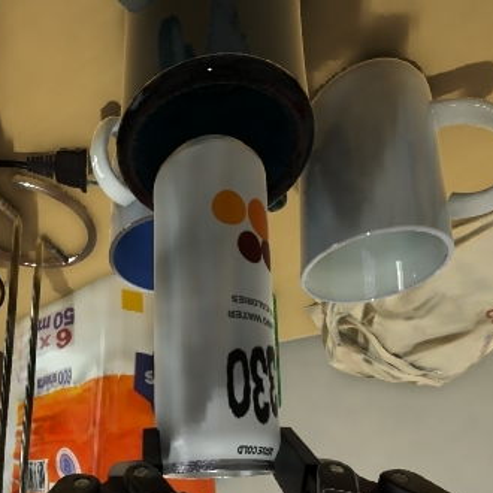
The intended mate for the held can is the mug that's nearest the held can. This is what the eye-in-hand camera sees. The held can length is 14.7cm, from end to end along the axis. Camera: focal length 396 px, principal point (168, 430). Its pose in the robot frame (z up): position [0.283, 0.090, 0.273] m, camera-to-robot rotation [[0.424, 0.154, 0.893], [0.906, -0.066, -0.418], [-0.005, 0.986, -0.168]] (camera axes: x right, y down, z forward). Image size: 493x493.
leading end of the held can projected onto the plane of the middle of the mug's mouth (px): (207, 138)
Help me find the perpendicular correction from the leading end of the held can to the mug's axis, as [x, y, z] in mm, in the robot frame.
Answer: [14.9, -3.0, 0.0]
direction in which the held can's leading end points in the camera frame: [-0.03, -0.98, 0.18]
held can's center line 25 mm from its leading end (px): (210, 220)
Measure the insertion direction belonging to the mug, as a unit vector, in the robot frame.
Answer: [0.00, 0.00, -1.00]
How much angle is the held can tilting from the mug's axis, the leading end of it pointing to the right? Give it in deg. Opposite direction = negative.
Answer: -2
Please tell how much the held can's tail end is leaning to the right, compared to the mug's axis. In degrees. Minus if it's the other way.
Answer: 2
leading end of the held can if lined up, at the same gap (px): (212, 197)
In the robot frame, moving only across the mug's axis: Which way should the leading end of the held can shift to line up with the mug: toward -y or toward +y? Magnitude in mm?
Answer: 3.0 mm -y
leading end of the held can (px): (208, 175)
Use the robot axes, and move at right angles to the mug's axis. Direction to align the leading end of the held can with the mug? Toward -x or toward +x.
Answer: +x
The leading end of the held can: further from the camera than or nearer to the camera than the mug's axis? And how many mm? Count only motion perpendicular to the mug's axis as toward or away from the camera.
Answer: 15.1 mm nearer
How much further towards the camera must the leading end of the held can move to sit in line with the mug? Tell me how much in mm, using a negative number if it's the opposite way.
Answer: -15.1
